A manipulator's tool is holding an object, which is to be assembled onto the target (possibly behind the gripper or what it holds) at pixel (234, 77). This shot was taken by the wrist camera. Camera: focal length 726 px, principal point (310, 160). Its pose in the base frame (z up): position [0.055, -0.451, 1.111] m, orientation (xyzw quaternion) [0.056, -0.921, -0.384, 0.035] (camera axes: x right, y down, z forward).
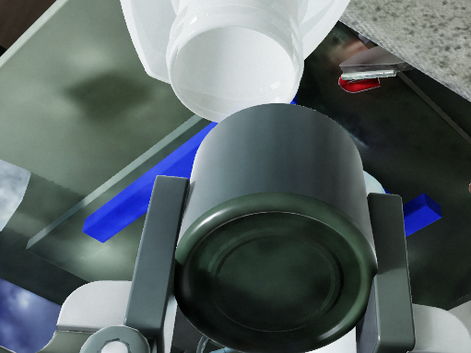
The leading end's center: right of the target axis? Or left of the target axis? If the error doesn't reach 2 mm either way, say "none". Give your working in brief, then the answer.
Leading end at (278, 177), target at (234, 77)
Gap along the axis ≈ 26.8 mm
Pushed straight on, it lands at (279, 105)
Its miss has a component of 46.1 px right
Scale that way ≈ 3.77 px/mm
Offset = 46.1 / 3.77 = 12.2 mm
=> Right
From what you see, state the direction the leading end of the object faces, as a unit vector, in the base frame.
[-0.03, 0.25, -0.97]
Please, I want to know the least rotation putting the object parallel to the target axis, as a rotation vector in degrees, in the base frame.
[-15, -2, 0]
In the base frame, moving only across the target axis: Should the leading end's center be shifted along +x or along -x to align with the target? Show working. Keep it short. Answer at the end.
Move right ≈ -12.2 mm, along [-1.00, -0.04, 0.00]
Move farther from the camera ≈ -8.6 mm, along [-0.04, 1.00, 0.00]
x: -12.2 × -1.0 + -8.6 × -0.04 = 12.5 mm
=> +x
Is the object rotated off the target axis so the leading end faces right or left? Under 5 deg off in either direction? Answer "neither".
neither
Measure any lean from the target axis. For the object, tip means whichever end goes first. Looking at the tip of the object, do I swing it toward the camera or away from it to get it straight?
Toward
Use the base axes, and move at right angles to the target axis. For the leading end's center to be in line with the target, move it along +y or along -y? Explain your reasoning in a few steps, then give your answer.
Move right ≈ -12.2 mm, along [-1.00, -0.04, 0.00]
Move farther from the camera ≈ -8.6 mm, along [-0.04, 1.00, 0.00]
y: -12.2 × -0.04 + -8.6 × 1.0 = -8.1 mm
=> -y
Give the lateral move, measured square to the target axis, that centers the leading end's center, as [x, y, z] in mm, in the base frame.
[12.6, -8.1, 0.0]
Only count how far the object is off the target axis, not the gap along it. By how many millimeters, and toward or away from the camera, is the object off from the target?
8.6 mm away from the camera.
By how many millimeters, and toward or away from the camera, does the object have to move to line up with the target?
8.6 mm toward the camera.
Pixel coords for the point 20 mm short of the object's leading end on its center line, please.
(276, 225)
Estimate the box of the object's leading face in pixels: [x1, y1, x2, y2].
[193, 101, 362, 244]
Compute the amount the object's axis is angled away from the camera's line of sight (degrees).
32
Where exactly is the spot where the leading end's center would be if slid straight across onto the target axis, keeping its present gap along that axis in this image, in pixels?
(228, 149)
